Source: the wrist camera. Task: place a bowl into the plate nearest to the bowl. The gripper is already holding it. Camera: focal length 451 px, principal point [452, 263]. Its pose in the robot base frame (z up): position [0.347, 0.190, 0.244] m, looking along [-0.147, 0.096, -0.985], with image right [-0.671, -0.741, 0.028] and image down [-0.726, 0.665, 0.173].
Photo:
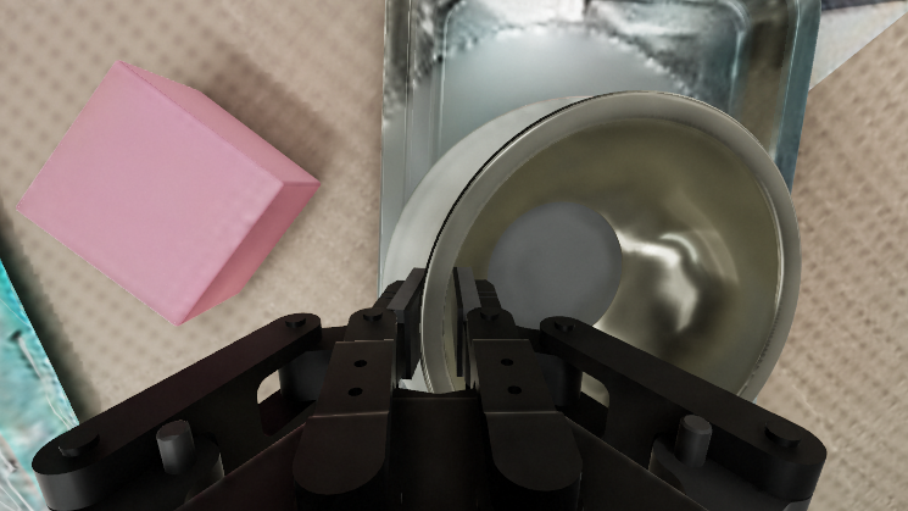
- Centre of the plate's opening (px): [578, 300]
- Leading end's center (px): [555, 273]
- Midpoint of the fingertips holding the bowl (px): [439, 300]
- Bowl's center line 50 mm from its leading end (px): [622, 311]
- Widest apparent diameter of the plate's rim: 375 px
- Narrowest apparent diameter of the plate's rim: 352 px
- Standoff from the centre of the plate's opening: 13.6 mm
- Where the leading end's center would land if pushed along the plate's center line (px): [548, 268]
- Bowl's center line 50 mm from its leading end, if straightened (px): [594, 303]

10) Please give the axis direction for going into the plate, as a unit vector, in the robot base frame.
[0.00, 0.00, -1.00]

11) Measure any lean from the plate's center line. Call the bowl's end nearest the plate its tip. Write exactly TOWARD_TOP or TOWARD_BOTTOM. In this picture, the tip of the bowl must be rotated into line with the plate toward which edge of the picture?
TOWARD_BOTTOM

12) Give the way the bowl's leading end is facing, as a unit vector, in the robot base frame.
[0.17, 0.10, -0.98]

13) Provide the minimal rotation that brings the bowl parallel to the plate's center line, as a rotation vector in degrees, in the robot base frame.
[-6, 10, 0]

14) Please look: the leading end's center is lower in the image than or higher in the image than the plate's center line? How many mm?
Higher, 15.8 mm

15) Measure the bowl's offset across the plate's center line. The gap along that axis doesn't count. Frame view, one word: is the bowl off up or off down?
up

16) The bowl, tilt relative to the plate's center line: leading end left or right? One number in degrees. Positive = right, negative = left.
-11

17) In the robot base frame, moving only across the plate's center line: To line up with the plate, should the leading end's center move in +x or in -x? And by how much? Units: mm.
-x, 21.6 mm
